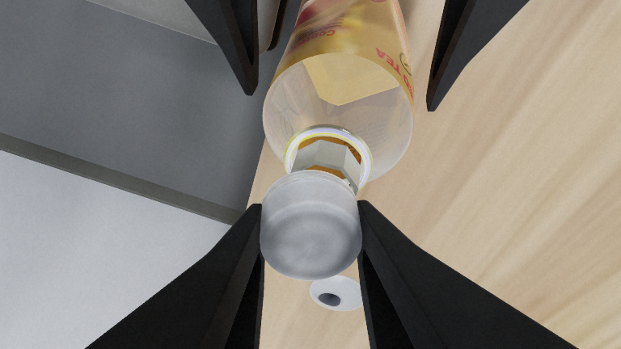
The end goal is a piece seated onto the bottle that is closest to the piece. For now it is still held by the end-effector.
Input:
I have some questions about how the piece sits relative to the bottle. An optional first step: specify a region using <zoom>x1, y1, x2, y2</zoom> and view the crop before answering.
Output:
<zoom>250, 100, 420, 270</zoom>
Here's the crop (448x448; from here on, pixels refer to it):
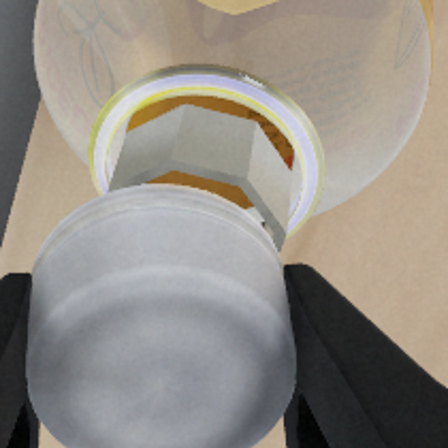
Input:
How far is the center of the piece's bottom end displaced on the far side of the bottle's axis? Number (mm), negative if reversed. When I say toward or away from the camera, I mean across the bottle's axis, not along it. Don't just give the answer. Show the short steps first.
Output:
Leading end at (157, 293), bottle at (189, 239)
Gap along the axis ≈ 9.5 mm
Pushed straight on, it lands at (169, 241)
Its miss has a component of 6.6 px further from the camera
Scale that way ≈ 6.14 px/mm
Offset = 6.6 / 6.14 = 1.1 mm
=> 1.1
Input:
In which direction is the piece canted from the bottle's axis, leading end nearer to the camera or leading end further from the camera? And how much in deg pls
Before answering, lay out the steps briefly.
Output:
If it were straight, the piece would be seen about 44° from end-on
It's seen about 37° from end-on
Its rear end leans 44 - 37 = 7° nearer to the camera, so its leading end points further from the camera
=> Further, 7°
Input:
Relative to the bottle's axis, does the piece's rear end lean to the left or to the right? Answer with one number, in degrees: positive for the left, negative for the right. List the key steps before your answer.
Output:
Leading end at (157, 293)
10 mm back along its center line: (160, 348)
If it were straight, that would be at (143, 354)
The difference has a component of 15.8 px to the right
At about 9.18 px/mm, that's 15.8 / 9.18 = 1.7 mm
Its rear end leans asin(1.7 / 10) = 10° that way, so its leading end points to the left
=> -10
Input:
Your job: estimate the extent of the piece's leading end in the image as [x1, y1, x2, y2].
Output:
[29, 183, 284, 388]
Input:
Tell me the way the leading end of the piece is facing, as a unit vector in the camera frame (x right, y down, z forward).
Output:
[-0.03, -0.53, 0.85]
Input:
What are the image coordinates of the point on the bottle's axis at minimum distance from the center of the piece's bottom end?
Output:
(178, 290)
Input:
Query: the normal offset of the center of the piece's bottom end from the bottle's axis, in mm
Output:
2.6 mm
